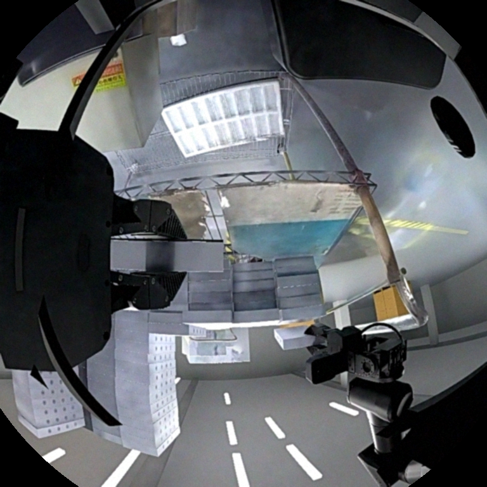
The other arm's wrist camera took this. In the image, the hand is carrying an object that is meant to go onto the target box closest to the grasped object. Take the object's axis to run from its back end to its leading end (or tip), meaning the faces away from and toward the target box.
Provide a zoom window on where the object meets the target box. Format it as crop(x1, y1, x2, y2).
crop(250, 280, 350, 380)
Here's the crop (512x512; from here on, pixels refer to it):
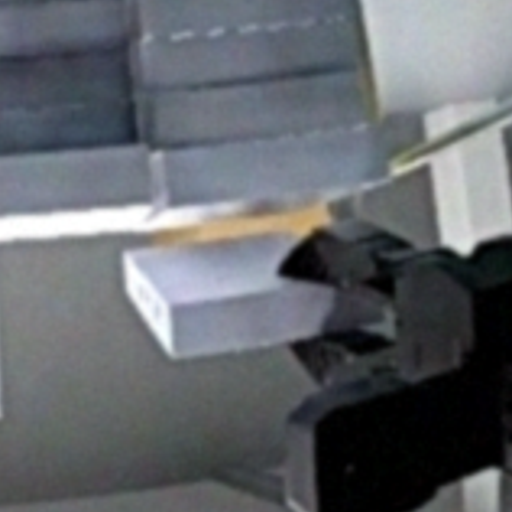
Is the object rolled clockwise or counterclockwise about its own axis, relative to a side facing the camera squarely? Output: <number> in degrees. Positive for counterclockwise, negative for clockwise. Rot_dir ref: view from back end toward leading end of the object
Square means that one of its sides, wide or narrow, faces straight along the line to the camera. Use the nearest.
-12
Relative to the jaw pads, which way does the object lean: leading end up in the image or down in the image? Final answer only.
Up
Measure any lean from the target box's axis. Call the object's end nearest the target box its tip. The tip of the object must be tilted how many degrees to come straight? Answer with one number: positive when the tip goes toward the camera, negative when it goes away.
-11°
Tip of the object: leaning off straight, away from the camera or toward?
Toward
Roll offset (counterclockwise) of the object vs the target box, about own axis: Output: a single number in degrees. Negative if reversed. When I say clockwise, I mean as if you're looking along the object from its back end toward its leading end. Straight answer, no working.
-1
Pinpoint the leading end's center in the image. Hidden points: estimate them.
[236, 261]
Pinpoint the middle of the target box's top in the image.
[245, 211]
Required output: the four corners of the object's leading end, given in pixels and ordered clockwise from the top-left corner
[123, 250], [284, 228], [381, 270], [168, 305]
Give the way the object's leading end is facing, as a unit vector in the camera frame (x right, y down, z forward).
[-0.08, -0.96, 0.27]
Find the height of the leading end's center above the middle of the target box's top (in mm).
28 mm
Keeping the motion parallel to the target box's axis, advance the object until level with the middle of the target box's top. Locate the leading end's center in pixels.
[231, 216]
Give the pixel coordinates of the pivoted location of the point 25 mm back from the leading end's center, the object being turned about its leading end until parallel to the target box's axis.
[239, 302]
